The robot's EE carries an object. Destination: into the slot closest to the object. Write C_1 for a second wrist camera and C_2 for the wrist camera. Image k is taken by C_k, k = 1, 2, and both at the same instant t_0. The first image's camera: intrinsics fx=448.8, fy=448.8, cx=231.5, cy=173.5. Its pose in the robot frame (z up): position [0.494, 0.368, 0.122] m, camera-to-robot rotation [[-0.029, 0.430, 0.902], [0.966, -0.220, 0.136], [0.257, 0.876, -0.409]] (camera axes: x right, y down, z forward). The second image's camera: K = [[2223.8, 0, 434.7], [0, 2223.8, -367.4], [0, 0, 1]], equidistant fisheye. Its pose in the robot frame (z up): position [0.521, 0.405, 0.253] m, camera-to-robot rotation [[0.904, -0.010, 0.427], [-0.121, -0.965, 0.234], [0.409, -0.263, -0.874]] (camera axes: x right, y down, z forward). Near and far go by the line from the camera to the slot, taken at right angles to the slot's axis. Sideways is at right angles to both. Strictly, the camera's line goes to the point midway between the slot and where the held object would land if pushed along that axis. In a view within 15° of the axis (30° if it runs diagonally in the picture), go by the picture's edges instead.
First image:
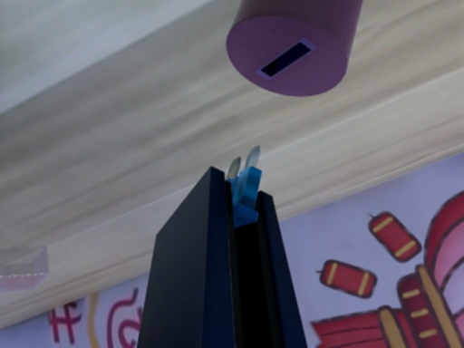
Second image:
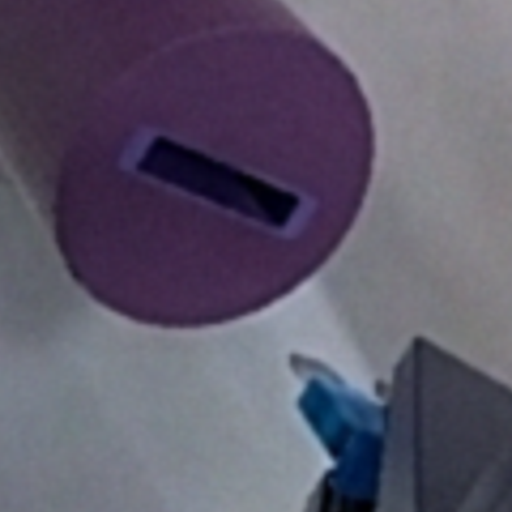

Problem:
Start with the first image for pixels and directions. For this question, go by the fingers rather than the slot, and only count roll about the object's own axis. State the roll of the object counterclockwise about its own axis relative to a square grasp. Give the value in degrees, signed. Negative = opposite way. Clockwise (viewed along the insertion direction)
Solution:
2
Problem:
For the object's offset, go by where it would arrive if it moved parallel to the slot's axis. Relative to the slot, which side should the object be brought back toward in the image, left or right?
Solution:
Right
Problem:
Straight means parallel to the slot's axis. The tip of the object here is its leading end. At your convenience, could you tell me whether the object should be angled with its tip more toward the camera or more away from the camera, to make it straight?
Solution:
Toward
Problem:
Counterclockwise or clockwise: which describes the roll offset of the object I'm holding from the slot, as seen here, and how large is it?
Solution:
Counterclockwise, 3°.
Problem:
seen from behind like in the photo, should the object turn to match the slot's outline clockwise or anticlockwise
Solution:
clockwise
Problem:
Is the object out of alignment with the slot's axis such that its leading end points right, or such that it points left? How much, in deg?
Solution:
2 degrees left
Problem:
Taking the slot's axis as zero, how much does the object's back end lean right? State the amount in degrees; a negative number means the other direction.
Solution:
2
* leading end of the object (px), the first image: (245, 153)
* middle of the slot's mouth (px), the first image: (284, 60)
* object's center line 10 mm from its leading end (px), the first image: (235, 189)
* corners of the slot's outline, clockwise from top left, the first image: (259, 70), (299, 41), (311, 50), (270, 77)
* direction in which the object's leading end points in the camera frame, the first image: [0.25, -0.88, 0.41]
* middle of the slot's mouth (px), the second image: (220, 184)
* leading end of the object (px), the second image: (348, 373)
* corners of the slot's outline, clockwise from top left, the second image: (157, 134), (302, 197), (280, 230), (134, 169)
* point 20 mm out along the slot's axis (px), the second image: (307, 290)
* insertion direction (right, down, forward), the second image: [-0.46, -0.28, 0.84]
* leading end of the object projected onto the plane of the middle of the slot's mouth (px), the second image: (214, 206)
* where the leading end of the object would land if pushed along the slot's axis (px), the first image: (275, 57)
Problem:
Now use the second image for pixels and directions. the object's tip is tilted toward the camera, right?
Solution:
no
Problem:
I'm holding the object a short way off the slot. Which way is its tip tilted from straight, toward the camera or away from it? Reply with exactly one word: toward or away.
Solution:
away
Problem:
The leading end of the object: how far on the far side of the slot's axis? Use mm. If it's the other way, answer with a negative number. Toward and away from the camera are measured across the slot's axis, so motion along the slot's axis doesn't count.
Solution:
2
